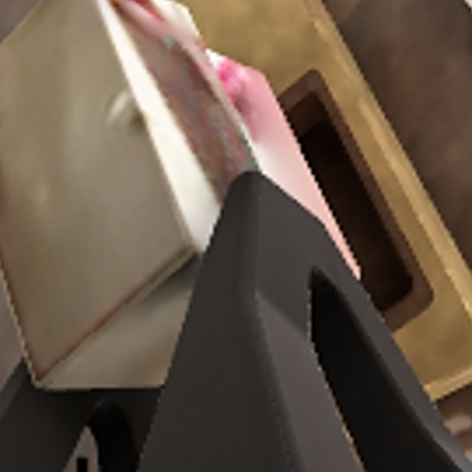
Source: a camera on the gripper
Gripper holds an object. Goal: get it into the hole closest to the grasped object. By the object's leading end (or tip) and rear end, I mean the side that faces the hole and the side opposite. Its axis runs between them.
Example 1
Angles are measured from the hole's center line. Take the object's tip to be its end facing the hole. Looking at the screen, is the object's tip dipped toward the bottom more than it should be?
No
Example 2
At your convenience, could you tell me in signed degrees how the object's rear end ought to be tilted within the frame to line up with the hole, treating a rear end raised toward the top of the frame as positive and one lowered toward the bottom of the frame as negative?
+5°
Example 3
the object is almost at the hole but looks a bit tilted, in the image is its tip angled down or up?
its tip is angled up.
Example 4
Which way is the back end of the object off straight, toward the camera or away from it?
Away from the camera, by 6°.
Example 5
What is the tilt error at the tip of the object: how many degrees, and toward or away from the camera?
6° toward the camera
